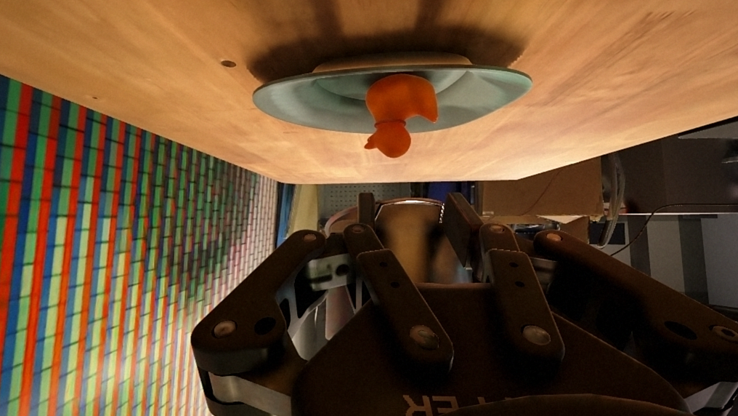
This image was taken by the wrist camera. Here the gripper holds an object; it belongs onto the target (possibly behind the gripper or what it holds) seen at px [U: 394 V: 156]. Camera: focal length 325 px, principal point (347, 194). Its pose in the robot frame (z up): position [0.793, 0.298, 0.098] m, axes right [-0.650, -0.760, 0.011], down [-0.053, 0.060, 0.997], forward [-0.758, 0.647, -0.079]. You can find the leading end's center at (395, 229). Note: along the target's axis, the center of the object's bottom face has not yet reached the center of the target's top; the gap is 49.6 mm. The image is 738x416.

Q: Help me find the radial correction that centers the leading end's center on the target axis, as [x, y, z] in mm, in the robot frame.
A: [1.4, -0.7, 0.0]

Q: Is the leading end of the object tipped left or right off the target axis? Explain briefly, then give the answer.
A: Leading end at (395, 229)
10 mm back along its center line: (396, 243)
If it were straight, that would be at (396, 244)
The difference has a component of 0.6 px right
At about 1.52 px/mm, that's 0.6 / 1.52 = 0.4 mm
Its rear end leans asin(0.4 / 10) = 2° that way, so its leading end points left
Answer: Left

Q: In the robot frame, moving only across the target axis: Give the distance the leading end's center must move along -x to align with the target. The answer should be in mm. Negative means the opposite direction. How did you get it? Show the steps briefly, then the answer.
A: Move right ≈ -0.2 mm, along [-0.53, -0.85, 0.00]
Move to the far side ≈ -1.5 mm, along [-0.85, 0.53, 0.00]
x: -0.2 × -0.53 + -1.5 × -0.85 = 1.4 mm
Answer: -1.4

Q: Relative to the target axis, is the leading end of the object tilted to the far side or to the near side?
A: Far side

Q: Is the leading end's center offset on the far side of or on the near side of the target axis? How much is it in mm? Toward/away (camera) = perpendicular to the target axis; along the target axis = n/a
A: Unclear from this view: probably between 10.0 mm to the near side and 5.0 mm to the far side. A closer look or another angle would help.

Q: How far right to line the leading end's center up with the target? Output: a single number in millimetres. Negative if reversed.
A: -0.2

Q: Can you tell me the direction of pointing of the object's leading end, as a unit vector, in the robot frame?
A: [-0.30, 0.24, -0.92]
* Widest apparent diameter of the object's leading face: 146 px
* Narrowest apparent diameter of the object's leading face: 53 px
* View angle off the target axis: 79°
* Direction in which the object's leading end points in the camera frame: [0.00, -0.89, 0.45]
